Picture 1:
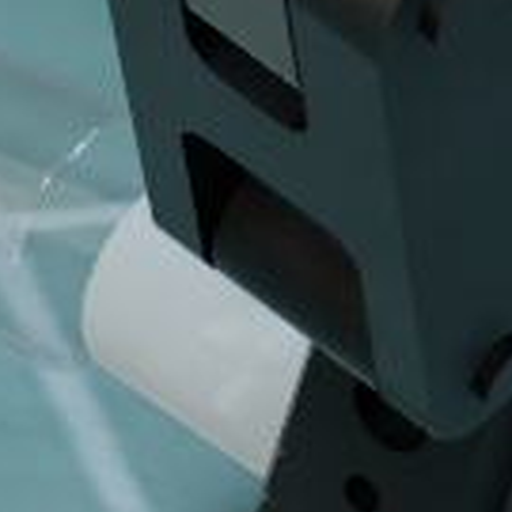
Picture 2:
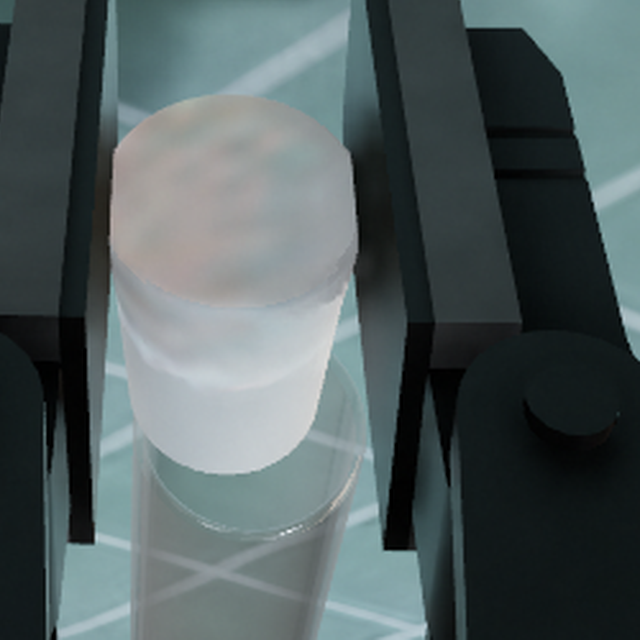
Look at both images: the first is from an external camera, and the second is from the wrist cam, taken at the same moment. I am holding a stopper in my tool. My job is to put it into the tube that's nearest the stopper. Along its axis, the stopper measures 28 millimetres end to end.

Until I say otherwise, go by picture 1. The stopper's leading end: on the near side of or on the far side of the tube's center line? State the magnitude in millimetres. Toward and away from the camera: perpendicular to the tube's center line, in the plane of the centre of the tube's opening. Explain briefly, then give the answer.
Picture 1: leading end at (149, 264), tube at (106, 243)
Picture 2: leading end at (223, 392), tube at (249, 423)
Let g be the gap along the axis, d the offset away from picture 1's camera, and s the offset downward in picture 1
s ≈ 0.1 mm
In picture 1 it looks 3.4 mm out along the axis: 0.83 g + 0.55 d = 3.4
In picture 2 it looks -2.5 mm across the axis (right is positive): -0.87 d + 0.49 s = -2.5
Solving: g = 2.2 mm, d = 2.9 mm
Answer: 2.9 mm to the far side

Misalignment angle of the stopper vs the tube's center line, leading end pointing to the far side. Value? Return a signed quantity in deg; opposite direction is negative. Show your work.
If it were straight, the stopper would be seen about 57° from end-on
It's seen about 62° from end-on
Its tail end leans 62 - 57 = 5° to the far side, so its leading end points to the near side
Answer: -5

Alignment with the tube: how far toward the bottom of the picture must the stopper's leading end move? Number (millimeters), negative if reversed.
-0.1

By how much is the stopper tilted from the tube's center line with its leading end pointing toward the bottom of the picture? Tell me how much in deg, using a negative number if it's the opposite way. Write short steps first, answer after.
Leading end at (149, 264)
10 mm back along its center line: (257, 327)
If it were straight, that would be at (258, 312)
The difference has a component of 13.8 px toward the bottom of the picture
At about 14.18 px/mm, that's 13.8 / 14.18 = 1.0 mm
Its tail end leans asin(1.0 / 10) = 6° that way, so its leading end points toward the top of the picture
Answer: -6
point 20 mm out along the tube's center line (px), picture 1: (324, 341)
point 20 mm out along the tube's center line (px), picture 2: (262, 321)
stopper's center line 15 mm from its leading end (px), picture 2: (228, 292)
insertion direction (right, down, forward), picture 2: [0.02, 0.60, 0.80]
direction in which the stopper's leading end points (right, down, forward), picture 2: [0.02, 0.70, 0.71]
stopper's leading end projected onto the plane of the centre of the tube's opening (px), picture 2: (222, 402)
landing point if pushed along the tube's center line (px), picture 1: (126, 253)
